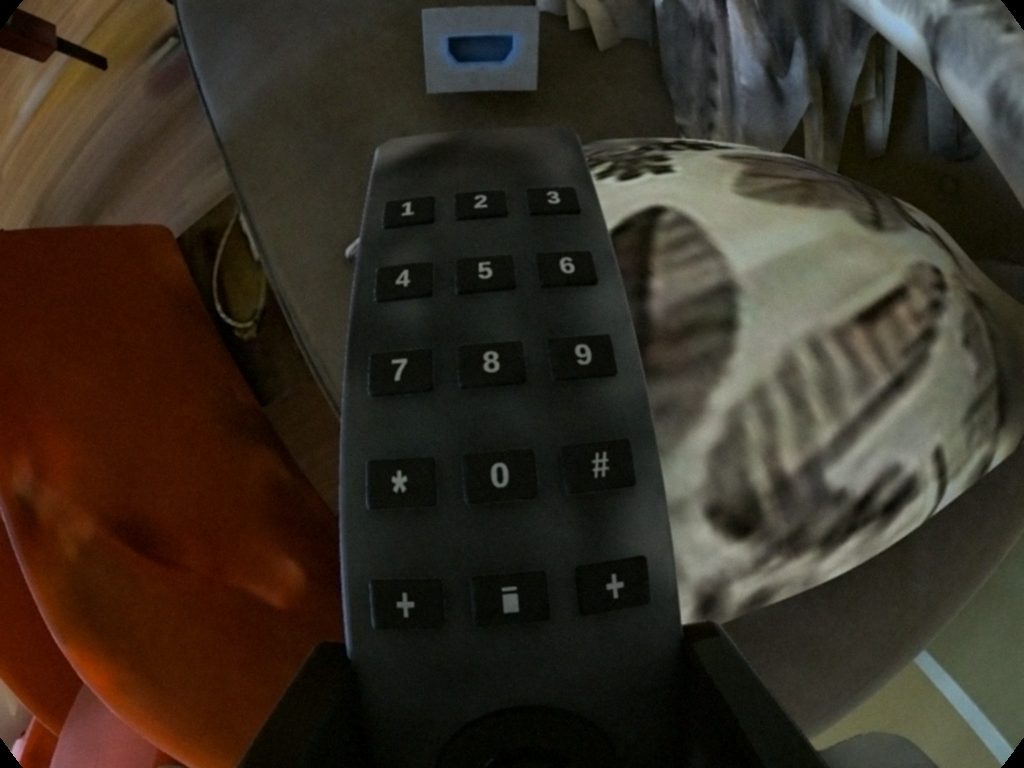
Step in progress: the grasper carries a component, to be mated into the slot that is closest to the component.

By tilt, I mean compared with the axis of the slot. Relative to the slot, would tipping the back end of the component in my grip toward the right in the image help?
No
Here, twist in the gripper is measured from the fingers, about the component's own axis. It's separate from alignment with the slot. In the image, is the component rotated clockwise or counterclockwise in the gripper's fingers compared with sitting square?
clockwise
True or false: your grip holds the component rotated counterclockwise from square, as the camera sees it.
False
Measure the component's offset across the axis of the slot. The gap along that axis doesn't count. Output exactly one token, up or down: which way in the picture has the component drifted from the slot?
down
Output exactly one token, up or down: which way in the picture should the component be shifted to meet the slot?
up
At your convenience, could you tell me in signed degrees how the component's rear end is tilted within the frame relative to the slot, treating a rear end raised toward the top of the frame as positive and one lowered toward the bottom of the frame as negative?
-18.0°
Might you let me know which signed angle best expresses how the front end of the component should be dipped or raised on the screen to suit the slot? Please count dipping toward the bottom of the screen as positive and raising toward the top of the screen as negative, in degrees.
+18.0°
